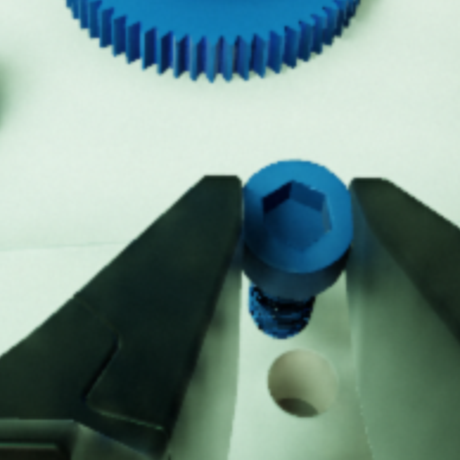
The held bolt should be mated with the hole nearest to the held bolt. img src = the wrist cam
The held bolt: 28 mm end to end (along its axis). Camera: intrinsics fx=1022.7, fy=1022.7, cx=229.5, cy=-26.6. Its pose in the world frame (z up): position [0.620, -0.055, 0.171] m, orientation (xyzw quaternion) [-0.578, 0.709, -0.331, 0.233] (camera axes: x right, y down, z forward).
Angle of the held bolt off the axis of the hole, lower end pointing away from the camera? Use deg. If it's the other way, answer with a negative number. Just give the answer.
11

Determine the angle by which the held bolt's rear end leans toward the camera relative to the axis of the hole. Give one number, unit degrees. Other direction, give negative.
11

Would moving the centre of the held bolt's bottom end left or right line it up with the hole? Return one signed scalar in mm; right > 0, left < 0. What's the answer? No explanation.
4.6

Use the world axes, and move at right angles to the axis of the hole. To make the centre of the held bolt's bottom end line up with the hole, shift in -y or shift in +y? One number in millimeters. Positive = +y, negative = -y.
-2.8

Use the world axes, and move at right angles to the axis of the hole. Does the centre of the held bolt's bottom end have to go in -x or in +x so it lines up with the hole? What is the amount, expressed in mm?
4.8 mm -x

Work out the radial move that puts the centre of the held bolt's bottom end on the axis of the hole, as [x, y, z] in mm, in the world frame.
[-4.8, -2.8, 0.0]

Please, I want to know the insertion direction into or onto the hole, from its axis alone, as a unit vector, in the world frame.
[0.00, 0.00, -1.00]

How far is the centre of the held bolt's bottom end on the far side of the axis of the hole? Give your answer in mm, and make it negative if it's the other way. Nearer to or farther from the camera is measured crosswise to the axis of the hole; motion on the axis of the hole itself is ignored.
3.2

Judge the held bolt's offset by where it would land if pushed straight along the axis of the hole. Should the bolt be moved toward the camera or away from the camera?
toward the camera
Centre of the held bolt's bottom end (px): [280, 306]
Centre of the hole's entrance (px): [302, 381]
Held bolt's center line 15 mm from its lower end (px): [288, 261]
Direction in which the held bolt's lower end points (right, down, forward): [-0.02, 0.60, 0.80]
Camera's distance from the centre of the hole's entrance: 14.3 cm
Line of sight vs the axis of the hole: 27°
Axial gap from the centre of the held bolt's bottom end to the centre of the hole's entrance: 11.5 mm
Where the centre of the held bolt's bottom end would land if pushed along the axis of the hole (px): [272, 351]
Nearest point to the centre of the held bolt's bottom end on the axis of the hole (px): [312, 337]
